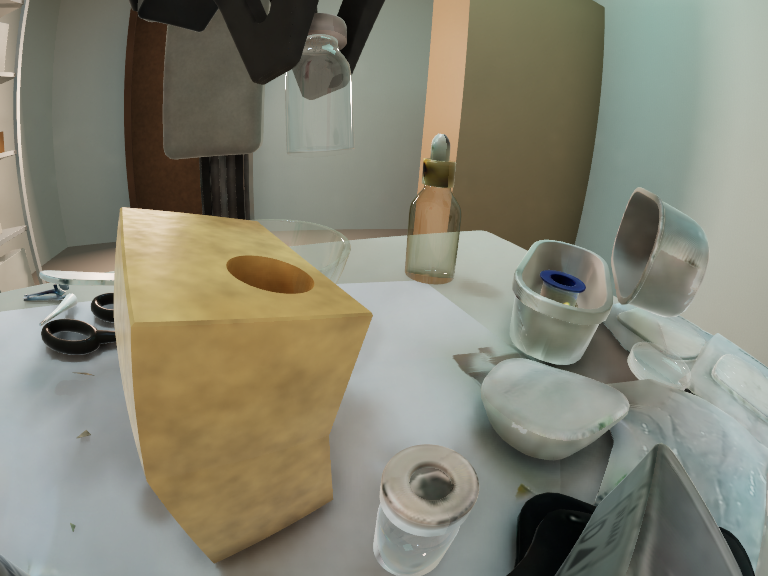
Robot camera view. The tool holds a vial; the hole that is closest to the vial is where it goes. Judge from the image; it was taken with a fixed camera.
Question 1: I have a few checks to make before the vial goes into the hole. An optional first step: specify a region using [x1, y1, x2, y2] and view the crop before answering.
[90, 0, 460, 370]
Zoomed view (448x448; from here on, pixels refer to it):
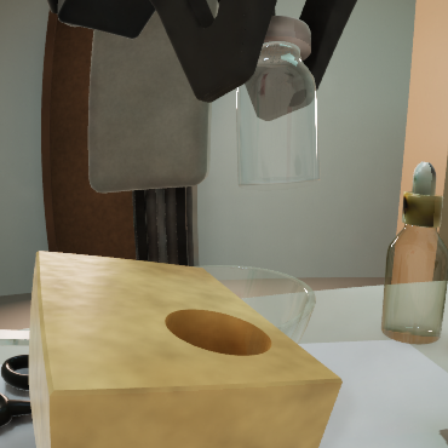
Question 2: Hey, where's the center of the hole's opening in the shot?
(218, 330)
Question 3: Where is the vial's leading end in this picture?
(279, 183)
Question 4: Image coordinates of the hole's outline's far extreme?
(224, 313)
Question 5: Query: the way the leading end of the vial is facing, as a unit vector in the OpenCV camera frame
[0.05, 0.98, 0.21]
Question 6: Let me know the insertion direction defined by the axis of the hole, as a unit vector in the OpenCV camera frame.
[-0.33, 0.90, 0.30]
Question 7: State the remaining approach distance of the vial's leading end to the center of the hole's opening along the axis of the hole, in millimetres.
30.0 mm
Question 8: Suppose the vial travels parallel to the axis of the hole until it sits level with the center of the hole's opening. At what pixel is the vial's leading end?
(237, 324)
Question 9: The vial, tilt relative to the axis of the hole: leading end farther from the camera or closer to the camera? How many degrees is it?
11.4 degrees closer
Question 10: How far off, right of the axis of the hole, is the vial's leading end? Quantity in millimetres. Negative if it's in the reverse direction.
3.4
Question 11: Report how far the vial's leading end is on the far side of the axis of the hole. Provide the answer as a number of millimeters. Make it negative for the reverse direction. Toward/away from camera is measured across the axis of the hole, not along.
5.9
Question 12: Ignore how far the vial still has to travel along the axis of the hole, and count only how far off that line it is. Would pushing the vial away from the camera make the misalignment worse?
Yes
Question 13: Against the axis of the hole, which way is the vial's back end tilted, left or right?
Left
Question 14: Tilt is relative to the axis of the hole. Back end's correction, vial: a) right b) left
a
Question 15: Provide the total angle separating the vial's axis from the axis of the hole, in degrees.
23.1
